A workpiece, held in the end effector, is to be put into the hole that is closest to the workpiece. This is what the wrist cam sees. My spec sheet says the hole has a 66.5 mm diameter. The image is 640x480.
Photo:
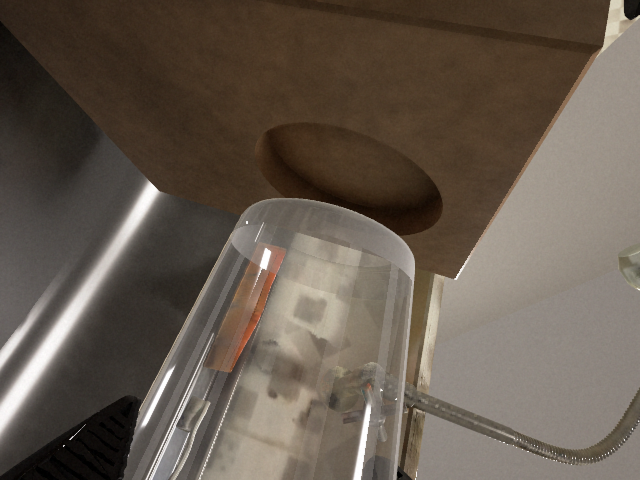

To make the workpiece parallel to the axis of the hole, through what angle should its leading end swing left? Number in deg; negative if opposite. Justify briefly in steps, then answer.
Leading end at (328,237)
50 mm back along its center line: (287,378)
If it were straight, that would be at (275,374)
The difference has a component of 12.3 px right
At about 3.14 px/mm, that's 12.3 / 3.14 = 3.9 mm
Its rear end leans asin(3.9 / 50) = 4° that way, so its leading end points left
Answer: -4
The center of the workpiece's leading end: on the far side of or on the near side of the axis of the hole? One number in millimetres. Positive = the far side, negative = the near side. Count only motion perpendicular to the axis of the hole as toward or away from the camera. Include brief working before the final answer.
Leading end at (328,237), hole at (344,188)
Gap along the axis ≈ 14.4 mm
Pushed straight in, it lands at (341,203)
Its miss has a component of 14.8 px to the far side
Scale that way ≈ 1.25 px/mm
Offset = 14.8 / 1.25 = 11.8 mm
Answer: 11.8
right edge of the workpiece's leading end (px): (408,261)
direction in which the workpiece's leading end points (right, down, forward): [0.27, -0.90, 0.34]
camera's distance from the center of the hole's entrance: 14.3 cm
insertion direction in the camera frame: [0.35, -0.88, 0.33]
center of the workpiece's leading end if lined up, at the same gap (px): (330,224)
